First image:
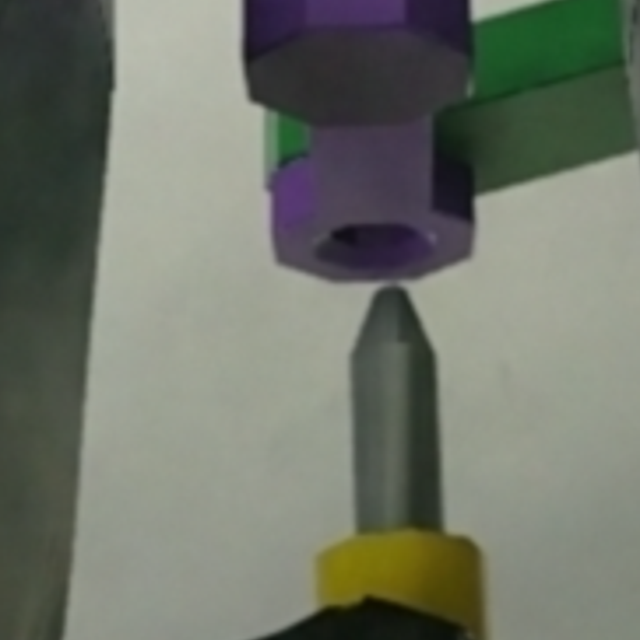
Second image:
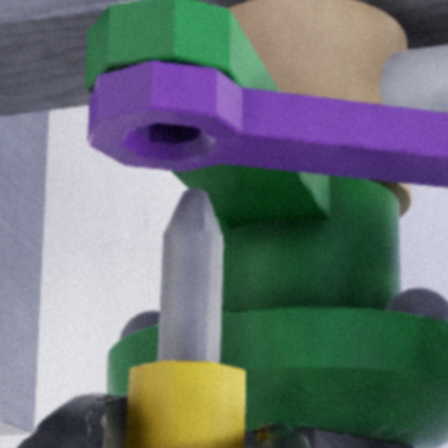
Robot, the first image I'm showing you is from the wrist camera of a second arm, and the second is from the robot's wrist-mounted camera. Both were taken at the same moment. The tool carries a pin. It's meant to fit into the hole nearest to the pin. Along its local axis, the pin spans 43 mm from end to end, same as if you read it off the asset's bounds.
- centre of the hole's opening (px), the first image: (373, 245)
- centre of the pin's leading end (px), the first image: (390, 288)
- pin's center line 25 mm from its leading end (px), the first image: (402, 590)
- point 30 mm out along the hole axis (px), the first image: (386, 596)
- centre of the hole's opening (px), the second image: (167, 141)
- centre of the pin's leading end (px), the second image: (195, 191)
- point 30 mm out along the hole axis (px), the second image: (162, 392)
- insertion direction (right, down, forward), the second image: [0.00, -0.96, 0.26]
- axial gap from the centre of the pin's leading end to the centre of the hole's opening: 5.4 mm
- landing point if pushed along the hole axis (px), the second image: (195, 149)
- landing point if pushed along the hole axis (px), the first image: (388, 229)
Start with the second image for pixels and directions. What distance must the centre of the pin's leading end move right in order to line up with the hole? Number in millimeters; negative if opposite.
-3.3
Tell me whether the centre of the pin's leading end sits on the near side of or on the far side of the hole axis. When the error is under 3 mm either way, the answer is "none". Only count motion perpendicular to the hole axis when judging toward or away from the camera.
none
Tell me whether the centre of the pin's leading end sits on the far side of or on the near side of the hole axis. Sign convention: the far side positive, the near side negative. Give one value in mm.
2.0
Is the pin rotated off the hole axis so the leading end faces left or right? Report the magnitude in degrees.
right, 1°
